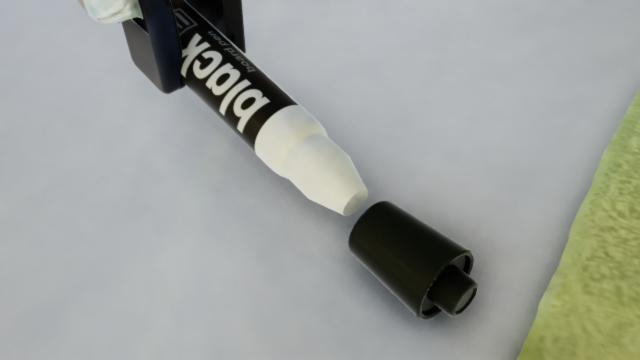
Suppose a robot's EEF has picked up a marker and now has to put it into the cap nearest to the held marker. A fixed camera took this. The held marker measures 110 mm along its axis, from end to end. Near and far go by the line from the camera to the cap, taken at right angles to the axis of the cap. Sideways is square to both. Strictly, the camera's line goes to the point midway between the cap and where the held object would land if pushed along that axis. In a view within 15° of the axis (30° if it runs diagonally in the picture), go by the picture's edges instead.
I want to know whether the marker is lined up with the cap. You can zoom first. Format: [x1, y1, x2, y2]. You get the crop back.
[230, 70, 470, 310]
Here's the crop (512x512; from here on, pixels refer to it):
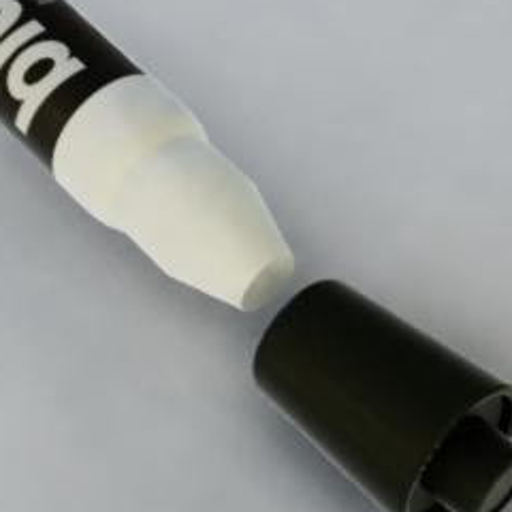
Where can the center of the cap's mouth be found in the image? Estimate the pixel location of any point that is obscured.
(302, 337)
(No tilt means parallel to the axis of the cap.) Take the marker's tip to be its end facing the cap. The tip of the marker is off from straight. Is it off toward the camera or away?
away
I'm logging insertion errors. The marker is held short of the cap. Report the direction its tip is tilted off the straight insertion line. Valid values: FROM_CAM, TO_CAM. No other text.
FROM_CAM
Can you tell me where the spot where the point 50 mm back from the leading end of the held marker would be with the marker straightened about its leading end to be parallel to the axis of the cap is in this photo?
(8, 87)
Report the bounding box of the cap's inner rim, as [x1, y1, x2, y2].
[254, 281, 348, 392]
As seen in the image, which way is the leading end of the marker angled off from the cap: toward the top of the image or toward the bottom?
bottom
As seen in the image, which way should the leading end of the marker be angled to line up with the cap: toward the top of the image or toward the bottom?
top
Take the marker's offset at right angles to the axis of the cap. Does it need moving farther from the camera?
Yes.
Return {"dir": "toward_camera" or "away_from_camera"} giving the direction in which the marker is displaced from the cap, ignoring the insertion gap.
{"dir": "toward_camera"}
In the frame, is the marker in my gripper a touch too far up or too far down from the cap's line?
up
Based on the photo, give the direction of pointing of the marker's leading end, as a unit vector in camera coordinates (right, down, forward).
[0.64, 0.62, -0.45]
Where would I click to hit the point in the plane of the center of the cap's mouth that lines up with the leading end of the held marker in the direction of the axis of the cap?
(304, 311)
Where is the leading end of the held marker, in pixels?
(268, 283)
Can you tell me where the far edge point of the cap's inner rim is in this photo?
(326, 355)
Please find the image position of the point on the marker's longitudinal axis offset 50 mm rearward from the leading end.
(8, 37)
